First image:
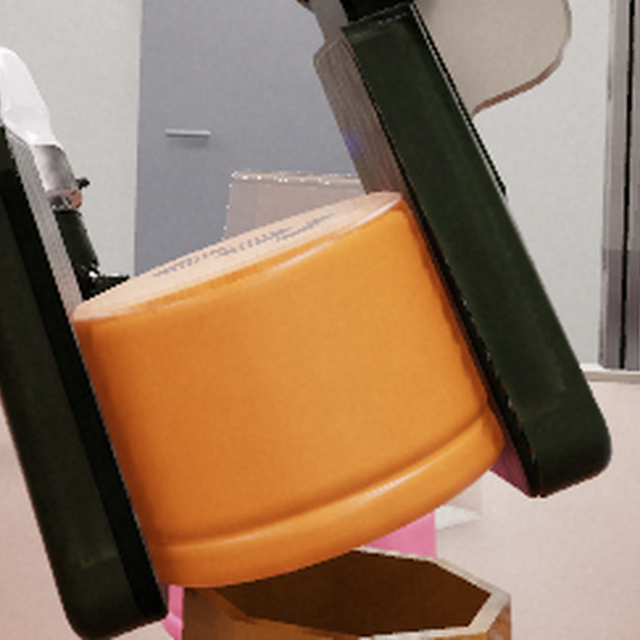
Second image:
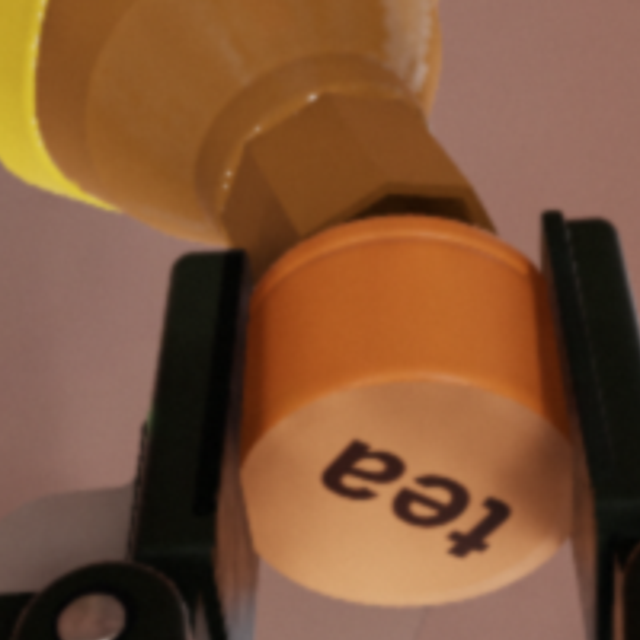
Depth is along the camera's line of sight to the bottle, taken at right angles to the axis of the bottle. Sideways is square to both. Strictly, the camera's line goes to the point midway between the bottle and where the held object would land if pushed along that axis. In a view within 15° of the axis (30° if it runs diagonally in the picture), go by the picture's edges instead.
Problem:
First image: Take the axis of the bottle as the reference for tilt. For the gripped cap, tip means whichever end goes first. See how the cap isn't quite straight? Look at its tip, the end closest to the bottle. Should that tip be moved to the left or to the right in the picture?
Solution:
Left
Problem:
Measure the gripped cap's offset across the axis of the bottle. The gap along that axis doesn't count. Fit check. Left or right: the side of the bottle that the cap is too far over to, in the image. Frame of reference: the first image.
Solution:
Left
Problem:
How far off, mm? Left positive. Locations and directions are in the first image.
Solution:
1.7 mm
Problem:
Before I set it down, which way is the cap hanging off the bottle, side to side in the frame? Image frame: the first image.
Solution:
Left
